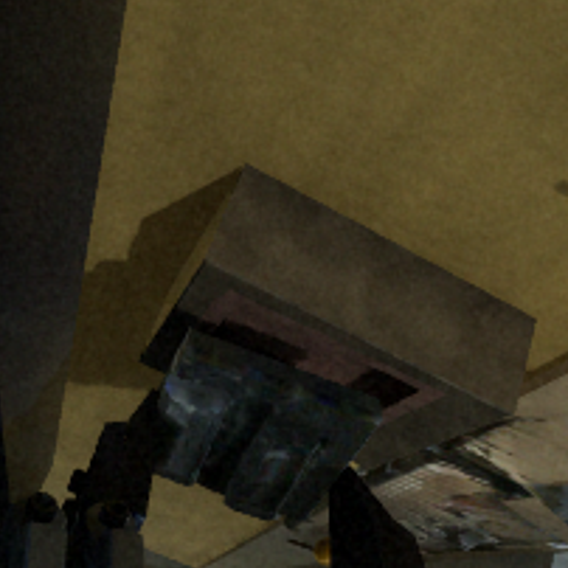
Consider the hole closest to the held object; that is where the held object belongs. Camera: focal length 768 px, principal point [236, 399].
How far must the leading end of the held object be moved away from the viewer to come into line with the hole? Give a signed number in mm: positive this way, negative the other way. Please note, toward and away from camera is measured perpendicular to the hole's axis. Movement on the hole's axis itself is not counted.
6

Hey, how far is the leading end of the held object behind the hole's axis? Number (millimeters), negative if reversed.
-6

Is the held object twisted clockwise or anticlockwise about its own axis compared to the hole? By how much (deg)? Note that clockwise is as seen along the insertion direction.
1° anticlockwise

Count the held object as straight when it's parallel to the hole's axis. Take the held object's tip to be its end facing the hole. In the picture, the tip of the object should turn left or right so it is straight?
right

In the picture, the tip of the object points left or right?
left

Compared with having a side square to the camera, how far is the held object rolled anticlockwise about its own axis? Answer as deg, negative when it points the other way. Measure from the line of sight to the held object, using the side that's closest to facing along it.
-22

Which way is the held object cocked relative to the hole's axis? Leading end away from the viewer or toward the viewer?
away

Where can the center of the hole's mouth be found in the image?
[300, 372]

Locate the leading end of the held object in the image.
[251, 417]

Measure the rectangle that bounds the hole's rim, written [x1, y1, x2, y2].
[199, 307, 415, 427]

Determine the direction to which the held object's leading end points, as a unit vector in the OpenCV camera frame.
[0.05, -0.63, 0.78]

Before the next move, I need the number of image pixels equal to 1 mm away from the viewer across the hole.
1.5

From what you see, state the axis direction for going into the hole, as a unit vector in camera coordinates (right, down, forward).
[0.33, -0.87, 0.37]

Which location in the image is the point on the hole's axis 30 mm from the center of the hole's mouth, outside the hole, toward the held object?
[267, 466]

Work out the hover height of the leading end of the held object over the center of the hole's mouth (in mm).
20

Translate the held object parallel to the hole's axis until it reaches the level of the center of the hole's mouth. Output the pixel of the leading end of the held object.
[274, 352]

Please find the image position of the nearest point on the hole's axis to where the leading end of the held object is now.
[278, 435]
